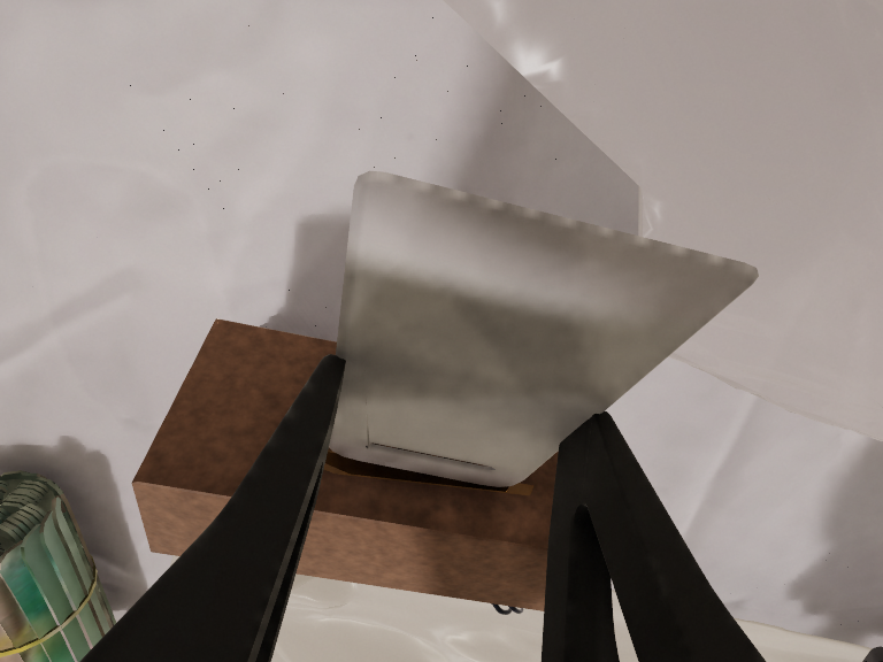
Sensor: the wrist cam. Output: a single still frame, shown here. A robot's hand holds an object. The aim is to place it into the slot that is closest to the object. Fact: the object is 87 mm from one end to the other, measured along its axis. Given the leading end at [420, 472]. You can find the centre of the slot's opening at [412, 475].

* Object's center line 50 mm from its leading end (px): [477, 378]
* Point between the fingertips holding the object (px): [461, 401]
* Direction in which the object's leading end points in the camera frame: [-0.21, 0.49, 0.84]
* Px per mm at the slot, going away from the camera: 3.7
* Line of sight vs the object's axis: 19°
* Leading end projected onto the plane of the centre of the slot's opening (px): [417, 479]
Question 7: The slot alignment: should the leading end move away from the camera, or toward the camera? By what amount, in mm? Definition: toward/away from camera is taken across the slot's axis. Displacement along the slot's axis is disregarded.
0 mm
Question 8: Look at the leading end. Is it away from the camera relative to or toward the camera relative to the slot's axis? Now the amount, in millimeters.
0 mm
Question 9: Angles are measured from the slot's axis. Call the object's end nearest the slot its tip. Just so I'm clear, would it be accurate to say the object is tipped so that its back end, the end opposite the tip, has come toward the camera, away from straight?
Yes
